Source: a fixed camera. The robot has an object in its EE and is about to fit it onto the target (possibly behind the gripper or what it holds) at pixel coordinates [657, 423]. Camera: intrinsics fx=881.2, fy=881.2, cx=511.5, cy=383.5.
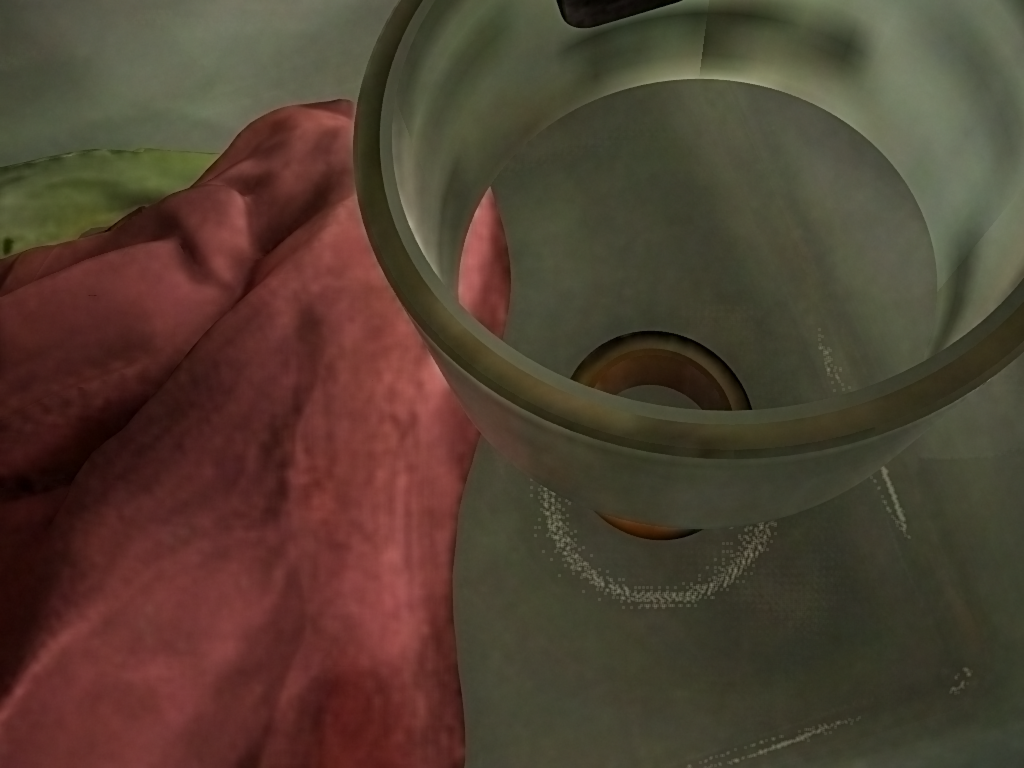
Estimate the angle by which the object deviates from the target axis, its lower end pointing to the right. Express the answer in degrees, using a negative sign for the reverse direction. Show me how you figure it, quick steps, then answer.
Lower end at [689, 271]
30 mm back along its center line: [706, 172]
If it were straight, that would be at [704, 173]
The difference has a component of 2.1 px to the right
At about 7.74 px/mm, that's 2.1 / 7.74 = 0.3 mm
Its rear end leans asin(0.3 / 30) = 1° that way, so its lower end points to the left
Answer: -1
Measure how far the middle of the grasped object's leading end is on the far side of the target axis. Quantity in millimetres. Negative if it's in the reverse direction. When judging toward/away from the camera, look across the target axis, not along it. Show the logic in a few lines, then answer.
Lower end at [689, 271], target at [657, 423]
Gap along the axis ≈ 65.5 mm
Pushed straight on, it lands at [672, 391]
Its miss has a component of 33.6 px further from the camera
Scale that way ≈ 4.12 px/mm
Offset = 33.6 / 4.12 = 8.2 mm
Answer: 8.2
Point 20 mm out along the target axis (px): [660, 398]
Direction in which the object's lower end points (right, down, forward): [0.12, 0.32, 0.94]
